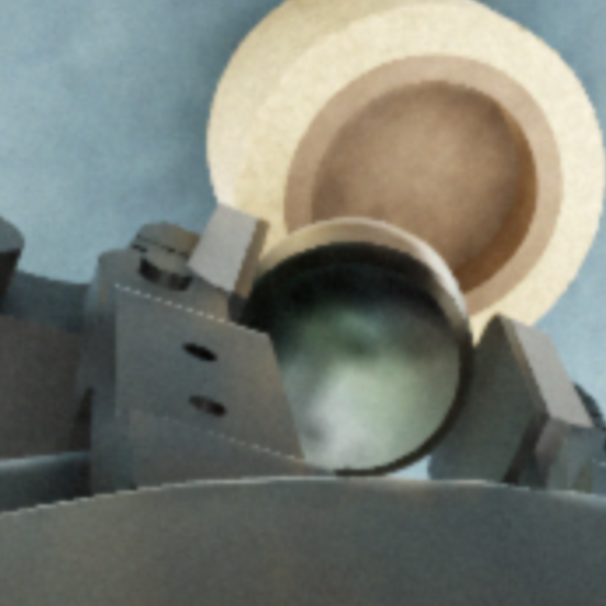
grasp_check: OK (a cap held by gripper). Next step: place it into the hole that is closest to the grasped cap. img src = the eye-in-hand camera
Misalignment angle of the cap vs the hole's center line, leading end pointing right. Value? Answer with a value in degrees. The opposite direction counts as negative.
12

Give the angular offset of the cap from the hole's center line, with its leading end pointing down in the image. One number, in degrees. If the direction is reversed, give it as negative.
5

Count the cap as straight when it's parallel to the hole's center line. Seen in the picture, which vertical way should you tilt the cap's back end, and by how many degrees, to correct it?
Down, 5°

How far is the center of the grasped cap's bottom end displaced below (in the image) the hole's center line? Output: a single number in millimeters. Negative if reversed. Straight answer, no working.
12.0

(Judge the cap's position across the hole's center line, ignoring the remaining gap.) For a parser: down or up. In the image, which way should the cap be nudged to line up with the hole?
up
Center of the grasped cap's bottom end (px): (349, 332)
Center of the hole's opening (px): (427, 196)
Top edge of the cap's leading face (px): (346, 216)
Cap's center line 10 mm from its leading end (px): (350, 359)
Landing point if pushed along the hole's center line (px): (325, 289)
